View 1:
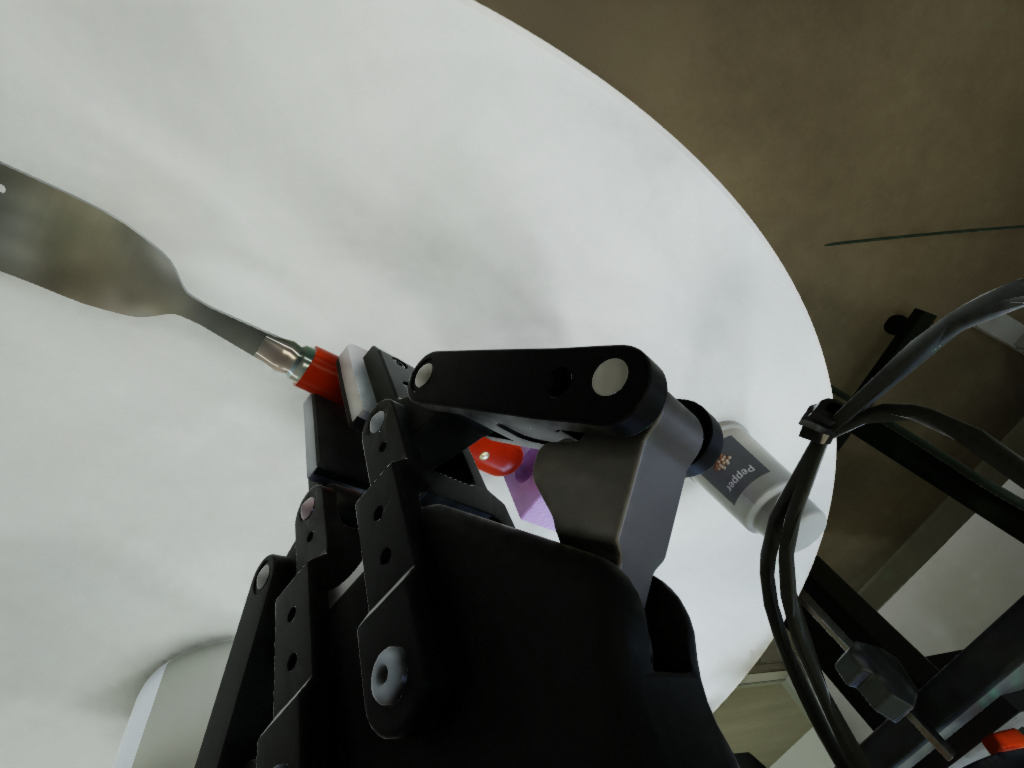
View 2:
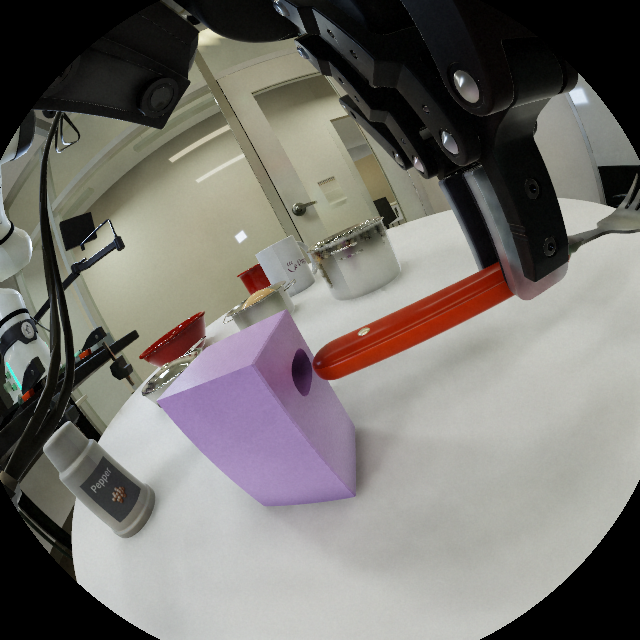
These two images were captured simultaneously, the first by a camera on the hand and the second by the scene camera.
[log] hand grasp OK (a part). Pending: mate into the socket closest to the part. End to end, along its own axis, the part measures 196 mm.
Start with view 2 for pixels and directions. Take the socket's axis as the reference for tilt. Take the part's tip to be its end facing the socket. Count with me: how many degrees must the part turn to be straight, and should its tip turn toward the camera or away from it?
4 degrees, toward the camera.
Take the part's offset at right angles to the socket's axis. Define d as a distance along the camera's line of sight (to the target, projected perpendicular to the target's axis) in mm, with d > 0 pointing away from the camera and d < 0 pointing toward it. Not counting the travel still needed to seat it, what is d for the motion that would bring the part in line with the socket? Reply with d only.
-5.1
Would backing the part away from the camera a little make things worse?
Yes
